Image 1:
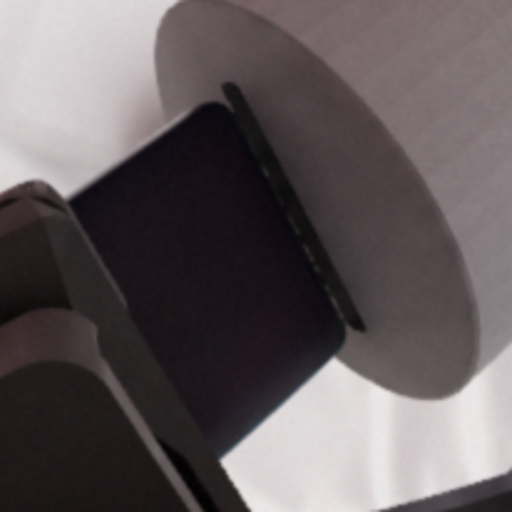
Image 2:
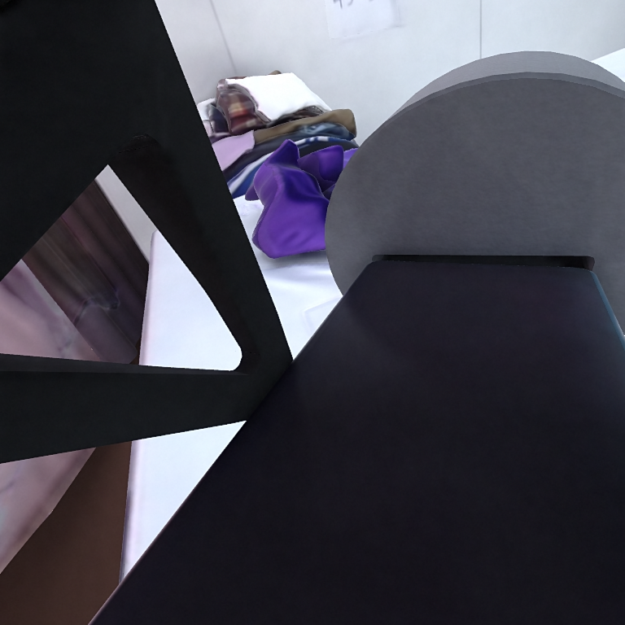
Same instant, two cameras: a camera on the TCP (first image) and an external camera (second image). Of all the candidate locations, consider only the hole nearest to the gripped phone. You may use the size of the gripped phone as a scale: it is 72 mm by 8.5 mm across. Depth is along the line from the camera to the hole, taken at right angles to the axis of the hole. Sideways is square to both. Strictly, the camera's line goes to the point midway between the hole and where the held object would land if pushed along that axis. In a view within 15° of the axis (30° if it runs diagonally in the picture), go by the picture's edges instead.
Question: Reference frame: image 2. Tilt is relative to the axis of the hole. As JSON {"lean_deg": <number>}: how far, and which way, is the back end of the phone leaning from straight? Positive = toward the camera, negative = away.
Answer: {"lean_deg": 8}

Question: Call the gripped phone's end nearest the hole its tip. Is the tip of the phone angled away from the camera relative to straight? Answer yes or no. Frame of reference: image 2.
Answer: yes
